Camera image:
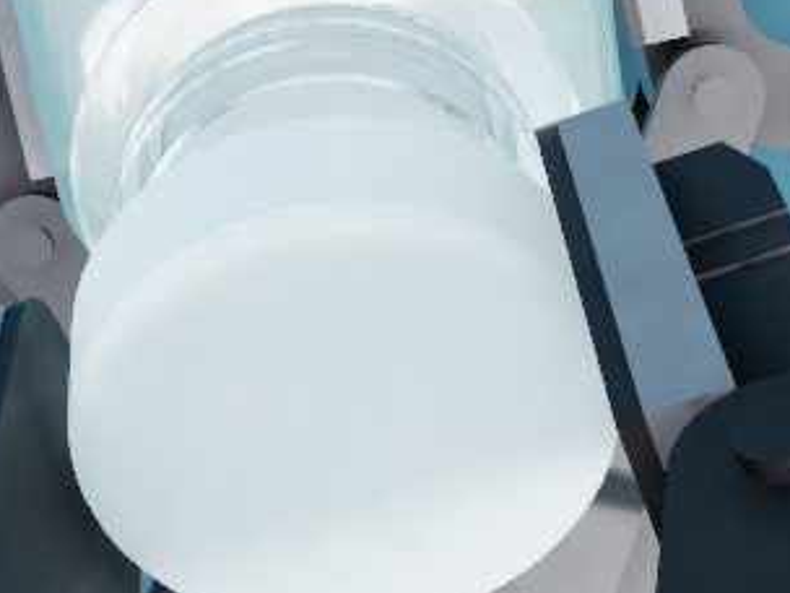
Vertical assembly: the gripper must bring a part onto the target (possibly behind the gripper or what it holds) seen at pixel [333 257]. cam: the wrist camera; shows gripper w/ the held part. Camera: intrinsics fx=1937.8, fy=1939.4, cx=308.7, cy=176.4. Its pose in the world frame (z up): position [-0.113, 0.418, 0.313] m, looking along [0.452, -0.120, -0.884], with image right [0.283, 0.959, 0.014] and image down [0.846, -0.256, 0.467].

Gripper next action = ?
Tilt the part's back end 6° closer to the camera, pivoting on its leading end. Then slide it straight on.
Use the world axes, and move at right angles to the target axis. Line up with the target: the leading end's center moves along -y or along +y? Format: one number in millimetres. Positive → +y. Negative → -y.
+0.1
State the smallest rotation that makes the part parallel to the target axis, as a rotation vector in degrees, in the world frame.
[0, -6, 0]
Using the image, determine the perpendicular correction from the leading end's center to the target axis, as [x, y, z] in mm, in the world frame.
[-0.2, 0.1, 0.0]
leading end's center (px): (336, 337)
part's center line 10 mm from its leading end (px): (345, 426)
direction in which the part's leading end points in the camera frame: [-0.05, -0.55, 0.83]
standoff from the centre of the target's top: 11.4 mm
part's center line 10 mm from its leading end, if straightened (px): (340, 415)
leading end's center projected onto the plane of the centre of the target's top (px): (332, 260)
